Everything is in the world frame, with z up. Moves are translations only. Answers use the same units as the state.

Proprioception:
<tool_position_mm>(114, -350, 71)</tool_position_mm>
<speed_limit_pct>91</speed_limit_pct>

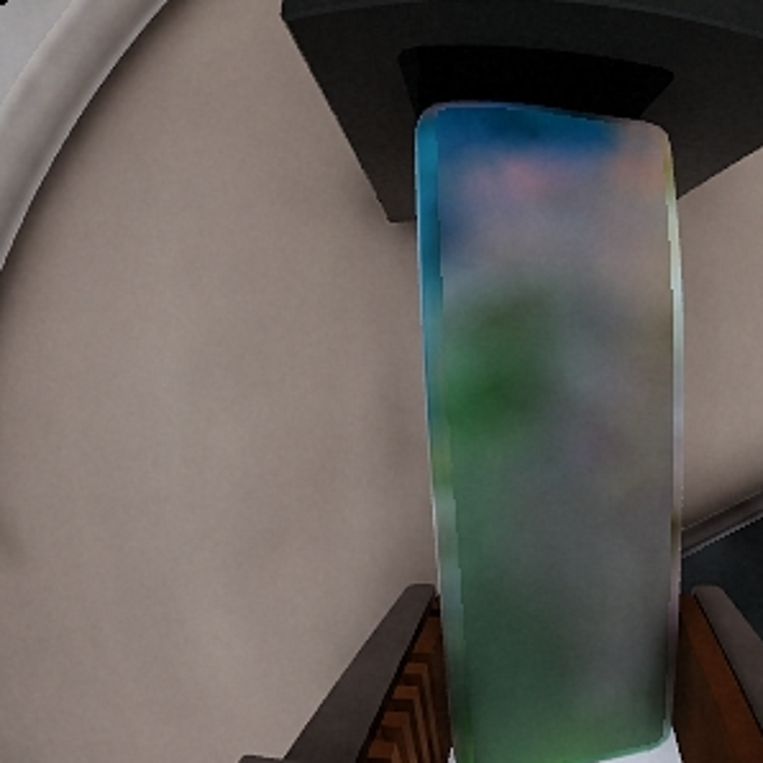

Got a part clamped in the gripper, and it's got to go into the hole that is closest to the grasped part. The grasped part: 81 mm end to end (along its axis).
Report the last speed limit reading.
91%

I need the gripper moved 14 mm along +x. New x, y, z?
(128, -350, 71)
